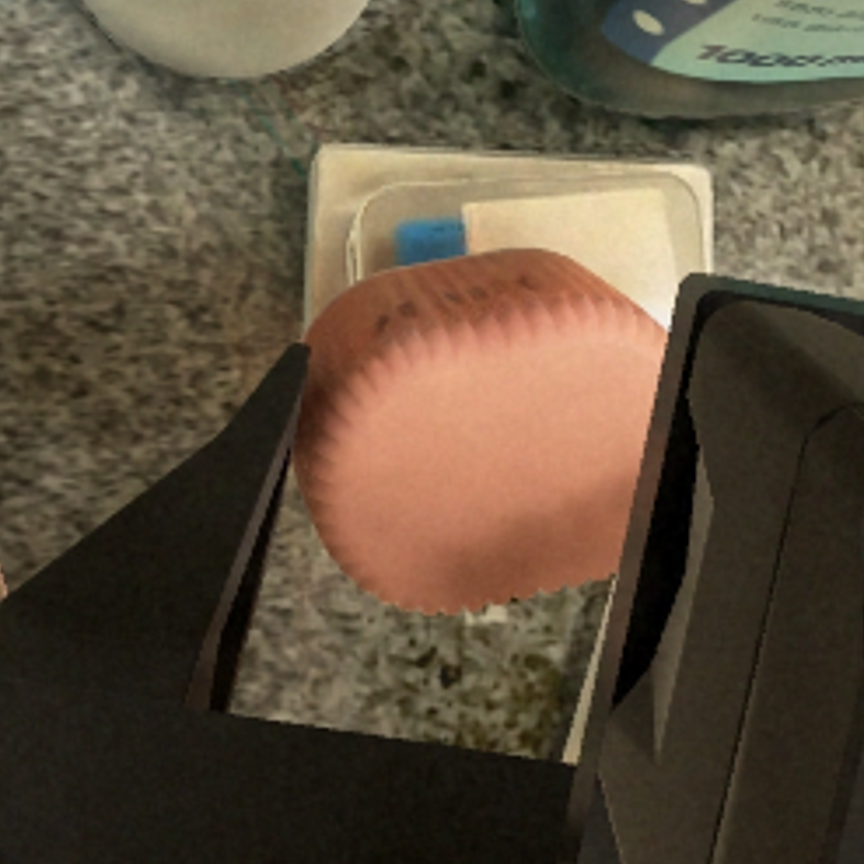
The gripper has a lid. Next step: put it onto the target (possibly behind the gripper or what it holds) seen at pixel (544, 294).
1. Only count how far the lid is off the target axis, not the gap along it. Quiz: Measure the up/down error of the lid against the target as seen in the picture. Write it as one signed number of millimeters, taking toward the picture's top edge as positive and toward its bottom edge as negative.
-16.5 mm
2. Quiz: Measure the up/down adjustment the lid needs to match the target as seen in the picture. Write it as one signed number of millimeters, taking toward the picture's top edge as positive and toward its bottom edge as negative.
+16.5 mm
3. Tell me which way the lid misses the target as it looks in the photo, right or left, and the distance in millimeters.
Left, 23.4 millimeters
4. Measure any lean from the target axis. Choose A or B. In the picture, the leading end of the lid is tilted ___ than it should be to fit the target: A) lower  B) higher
B
